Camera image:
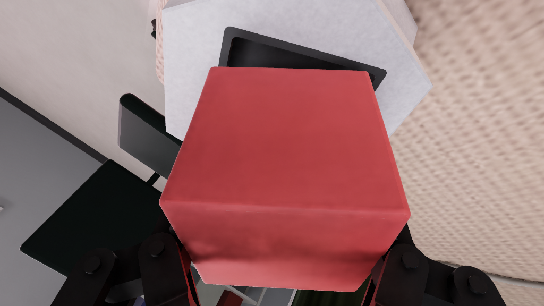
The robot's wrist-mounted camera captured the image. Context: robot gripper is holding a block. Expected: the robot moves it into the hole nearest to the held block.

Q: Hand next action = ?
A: Roll the block 14.9° clockwise, as seen from its rear end. Move the block 6.3 mm away from the camera. Then slide it straight in.
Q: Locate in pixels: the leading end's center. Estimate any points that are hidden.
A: (284, 125)
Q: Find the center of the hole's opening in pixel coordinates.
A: (284, 112)
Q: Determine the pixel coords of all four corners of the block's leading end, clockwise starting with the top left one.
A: (207, 64), (369, 69), (339, 169), (226, 165)
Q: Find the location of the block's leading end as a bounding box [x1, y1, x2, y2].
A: [207, 64, 369, 169]
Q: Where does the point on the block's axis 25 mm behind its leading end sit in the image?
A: (283, 161)
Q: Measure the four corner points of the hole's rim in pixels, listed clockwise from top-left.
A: (231, 34), (377, 75), (320, 163), (214, 140)
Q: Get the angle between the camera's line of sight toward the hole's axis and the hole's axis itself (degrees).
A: 41.1
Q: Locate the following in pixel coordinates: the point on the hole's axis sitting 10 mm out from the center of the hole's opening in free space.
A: (284, 123)
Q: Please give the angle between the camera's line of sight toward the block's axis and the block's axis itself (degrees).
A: 42.9
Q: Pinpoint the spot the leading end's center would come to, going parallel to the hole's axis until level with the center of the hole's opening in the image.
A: (285, 103)
